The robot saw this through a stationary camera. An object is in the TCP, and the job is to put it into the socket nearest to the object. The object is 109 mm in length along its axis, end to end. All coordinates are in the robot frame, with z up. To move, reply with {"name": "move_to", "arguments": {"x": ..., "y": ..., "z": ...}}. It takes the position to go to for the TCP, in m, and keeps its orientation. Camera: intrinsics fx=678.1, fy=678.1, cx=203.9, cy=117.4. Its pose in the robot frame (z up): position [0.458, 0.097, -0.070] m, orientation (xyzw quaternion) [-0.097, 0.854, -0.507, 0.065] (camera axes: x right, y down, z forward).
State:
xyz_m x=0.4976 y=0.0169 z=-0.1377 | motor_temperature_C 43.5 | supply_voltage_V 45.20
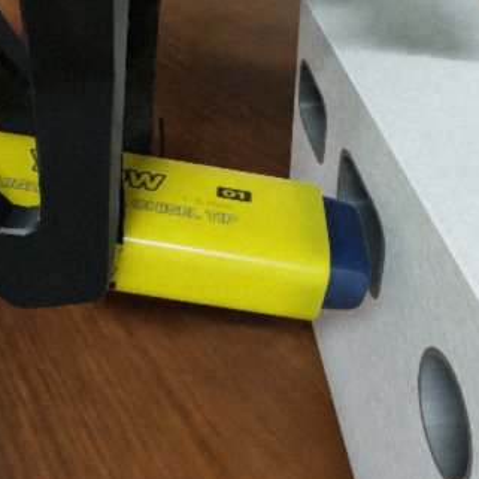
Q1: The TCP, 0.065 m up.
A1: {"name": "move_to", "arguments": {"x": 0.4976, "y": 0.0169, "z": -0.0727}}
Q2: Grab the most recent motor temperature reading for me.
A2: 43.5 C
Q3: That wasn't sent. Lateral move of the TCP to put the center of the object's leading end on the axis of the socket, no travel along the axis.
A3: {"name": "move_to", "arguments": {"x": 0.5015, "y": 0.0044, "z": -0.1405}}
